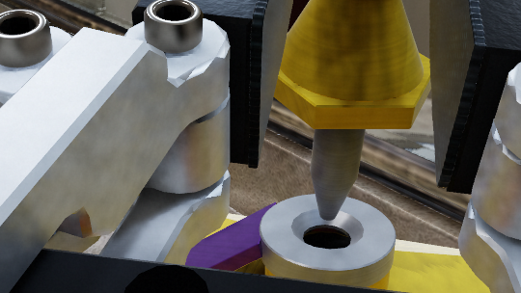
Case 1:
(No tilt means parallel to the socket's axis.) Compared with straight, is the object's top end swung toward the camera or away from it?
The top end is swung toward the camera.
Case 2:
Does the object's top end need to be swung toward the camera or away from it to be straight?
The top end needs to be swung away from the camera.
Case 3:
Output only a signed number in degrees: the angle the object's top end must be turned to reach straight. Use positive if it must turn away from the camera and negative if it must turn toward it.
10
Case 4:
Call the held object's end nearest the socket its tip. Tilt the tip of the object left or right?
Right
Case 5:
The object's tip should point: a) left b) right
b
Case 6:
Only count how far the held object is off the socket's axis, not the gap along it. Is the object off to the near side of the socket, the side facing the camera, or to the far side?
near
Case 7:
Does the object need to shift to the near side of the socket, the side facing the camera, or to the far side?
far
